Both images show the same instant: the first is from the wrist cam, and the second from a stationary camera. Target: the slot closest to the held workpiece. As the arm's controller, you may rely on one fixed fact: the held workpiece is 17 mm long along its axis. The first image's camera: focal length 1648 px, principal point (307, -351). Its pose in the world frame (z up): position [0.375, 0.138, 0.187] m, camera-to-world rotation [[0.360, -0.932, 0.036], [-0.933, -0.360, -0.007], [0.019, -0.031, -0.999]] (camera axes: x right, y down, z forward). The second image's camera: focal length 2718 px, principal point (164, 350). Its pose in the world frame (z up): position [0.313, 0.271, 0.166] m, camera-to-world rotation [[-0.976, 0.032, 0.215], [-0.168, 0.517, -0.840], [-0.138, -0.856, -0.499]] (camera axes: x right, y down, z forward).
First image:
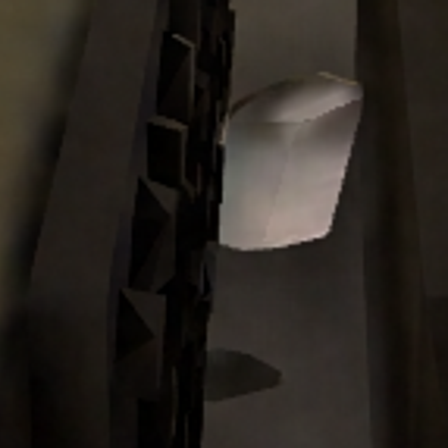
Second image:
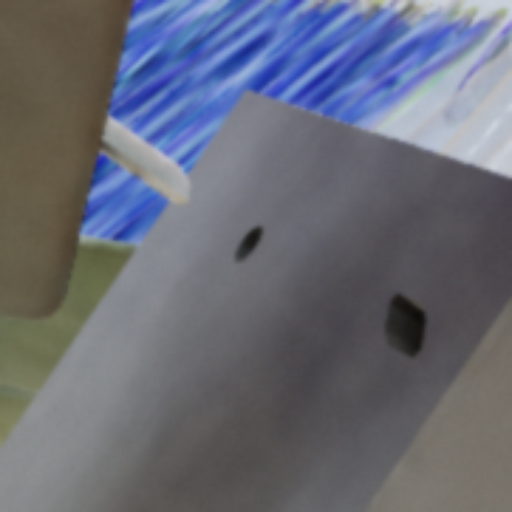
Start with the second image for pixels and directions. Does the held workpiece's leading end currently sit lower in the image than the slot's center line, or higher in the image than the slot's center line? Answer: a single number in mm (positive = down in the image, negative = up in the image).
+1.1
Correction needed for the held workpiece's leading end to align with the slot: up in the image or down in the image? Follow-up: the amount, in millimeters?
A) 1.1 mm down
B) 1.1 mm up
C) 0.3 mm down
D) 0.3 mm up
B
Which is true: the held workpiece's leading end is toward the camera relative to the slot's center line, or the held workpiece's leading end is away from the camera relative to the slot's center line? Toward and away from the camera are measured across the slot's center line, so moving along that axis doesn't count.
Away
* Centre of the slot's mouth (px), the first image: (215, 375)
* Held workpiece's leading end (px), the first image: (262, 239)
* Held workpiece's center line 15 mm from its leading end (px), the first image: (298, 104)
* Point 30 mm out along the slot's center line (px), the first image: (274, 141)
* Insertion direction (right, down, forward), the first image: [-0.14, 0.70, 0.70]
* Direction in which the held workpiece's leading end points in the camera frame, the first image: [-0.14, 0.70, 0.70]
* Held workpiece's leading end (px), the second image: (184, 189)
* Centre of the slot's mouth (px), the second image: (405, 324)
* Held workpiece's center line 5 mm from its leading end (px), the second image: (118, 143)
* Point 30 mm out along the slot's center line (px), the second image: (16, 48)
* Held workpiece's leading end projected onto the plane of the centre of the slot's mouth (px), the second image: (388, 334)
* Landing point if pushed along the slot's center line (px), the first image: (232, 354)
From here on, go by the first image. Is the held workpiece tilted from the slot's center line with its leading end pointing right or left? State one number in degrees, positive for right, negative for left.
0
